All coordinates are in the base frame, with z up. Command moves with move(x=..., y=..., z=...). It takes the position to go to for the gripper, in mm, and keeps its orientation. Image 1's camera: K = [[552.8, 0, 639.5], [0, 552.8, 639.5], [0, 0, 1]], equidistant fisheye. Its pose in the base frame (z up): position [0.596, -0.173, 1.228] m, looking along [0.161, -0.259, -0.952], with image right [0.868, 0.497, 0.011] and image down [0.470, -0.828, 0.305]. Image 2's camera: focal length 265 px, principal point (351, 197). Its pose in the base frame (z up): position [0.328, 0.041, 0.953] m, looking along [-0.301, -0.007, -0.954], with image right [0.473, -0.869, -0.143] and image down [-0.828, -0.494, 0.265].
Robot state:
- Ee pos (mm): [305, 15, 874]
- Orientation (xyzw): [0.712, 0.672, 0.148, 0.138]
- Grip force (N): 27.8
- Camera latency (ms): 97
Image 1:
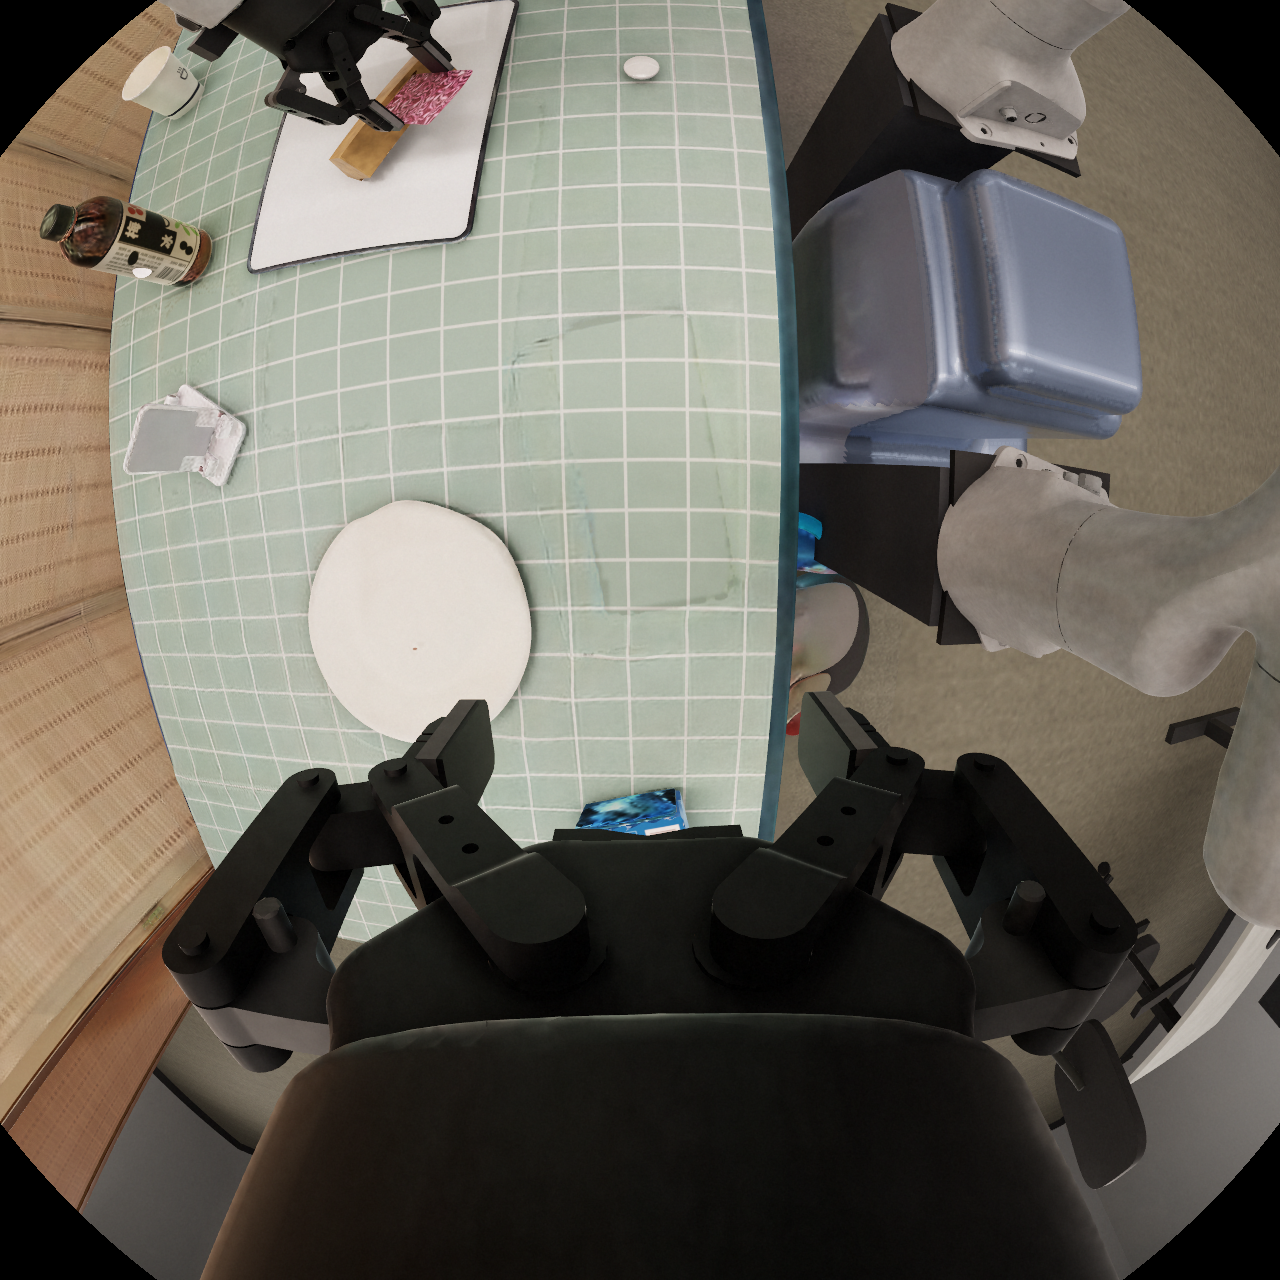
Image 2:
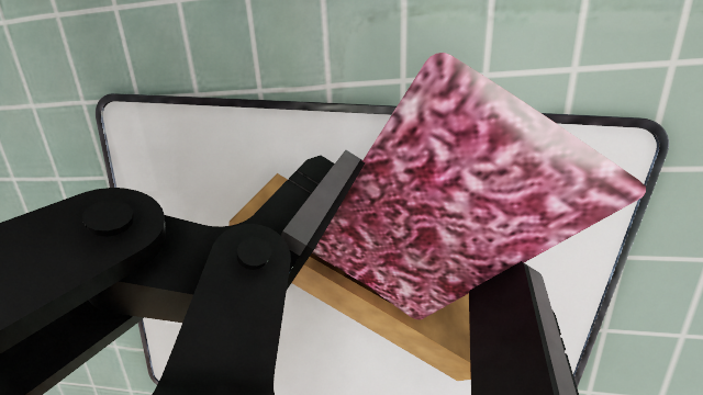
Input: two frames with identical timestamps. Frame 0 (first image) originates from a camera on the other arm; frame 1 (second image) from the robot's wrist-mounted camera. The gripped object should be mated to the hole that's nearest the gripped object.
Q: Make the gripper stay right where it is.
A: move(x=305, y=15, z=874)
